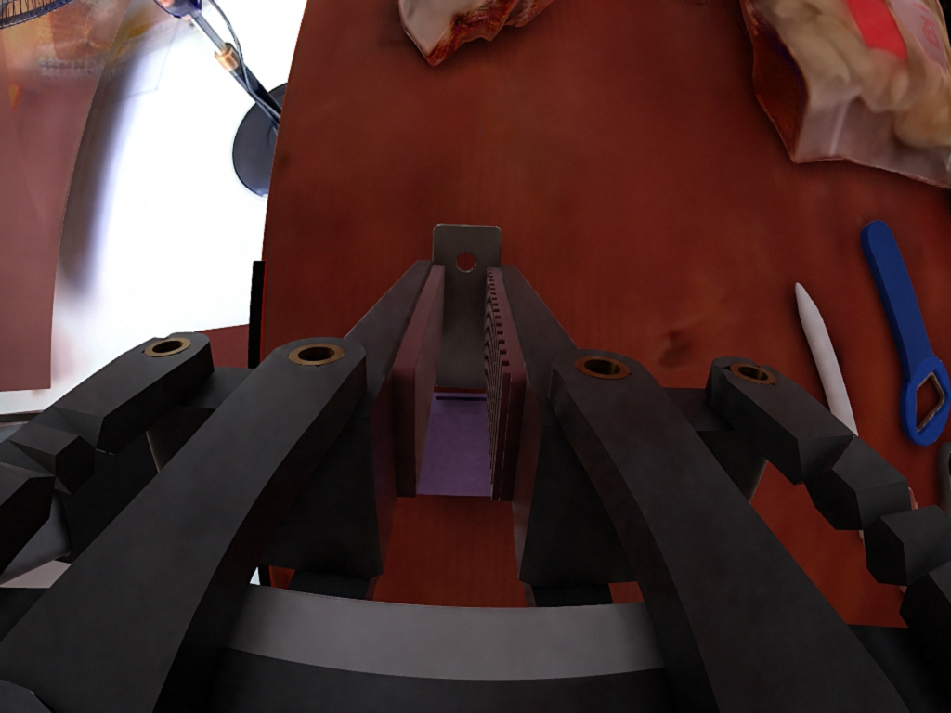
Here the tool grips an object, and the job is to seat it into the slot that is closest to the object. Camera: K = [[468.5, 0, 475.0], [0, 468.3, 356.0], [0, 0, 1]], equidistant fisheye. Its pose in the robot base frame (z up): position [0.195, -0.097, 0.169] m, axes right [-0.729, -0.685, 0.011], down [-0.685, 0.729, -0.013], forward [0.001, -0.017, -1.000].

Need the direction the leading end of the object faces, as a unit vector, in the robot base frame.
[-0.59, 0.68, -0.43]
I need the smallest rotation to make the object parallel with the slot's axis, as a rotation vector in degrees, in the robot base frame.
[4, 4, 1]
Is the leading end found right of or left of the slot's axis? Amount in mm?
Left, 2.1 mm
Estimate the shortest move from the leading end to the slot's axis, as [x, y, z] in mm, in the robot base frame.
[-1.5, -1.4, -0.2]
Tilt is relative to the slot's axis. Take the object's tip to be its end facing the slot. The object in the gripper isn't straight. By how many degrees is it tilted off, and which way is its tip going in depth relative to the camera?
6°, tip away from the camera
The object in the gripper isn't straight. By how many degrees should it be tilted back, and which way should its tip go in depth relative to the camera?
6°, tip toward the camera
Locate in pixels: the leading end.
(461, 387)
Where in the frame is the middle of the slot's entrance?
(468, 398)
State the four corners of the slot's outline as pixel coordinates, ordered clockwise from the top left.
(436, 396), (499, 397), (500, 401), (435, 399)
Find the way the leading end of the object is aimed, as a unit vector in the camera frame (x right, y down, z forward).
[-0.05, 0.91, 0.42]
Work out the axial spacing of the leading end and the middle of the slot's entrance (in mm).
3.8 mm
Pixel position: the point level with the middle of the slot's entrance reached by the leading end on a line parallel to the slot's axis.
(461, 399)
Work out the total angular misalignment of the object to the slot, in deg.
6°
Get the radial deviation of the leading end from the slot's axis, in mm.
2.1 mm
